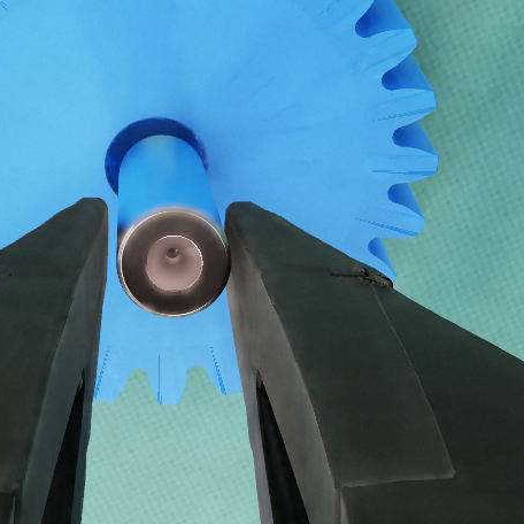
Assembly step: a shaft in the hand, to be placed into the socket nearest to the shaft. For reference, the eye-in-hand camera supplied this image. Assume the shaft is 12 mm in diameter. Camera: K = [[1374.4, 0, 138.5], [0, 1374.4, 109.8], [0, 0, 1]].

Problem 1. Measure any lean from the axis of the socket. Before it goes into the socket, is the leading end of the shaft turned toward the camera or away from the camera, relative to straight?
away

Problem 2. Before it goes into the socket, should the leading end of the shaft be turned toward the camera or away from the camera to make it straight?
toward

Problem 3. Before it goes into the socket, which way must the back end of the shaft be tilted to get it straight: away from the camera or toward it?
The back end must be tilted 14° away from the camera.

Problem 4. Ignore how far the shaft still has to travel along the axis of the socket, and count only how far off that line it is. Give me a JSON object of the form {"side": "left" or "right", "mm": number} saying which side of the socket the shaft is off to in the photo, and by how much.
{"side": "right", "mm": 0.6}

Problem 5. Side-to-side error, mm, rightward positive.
0.6 mm
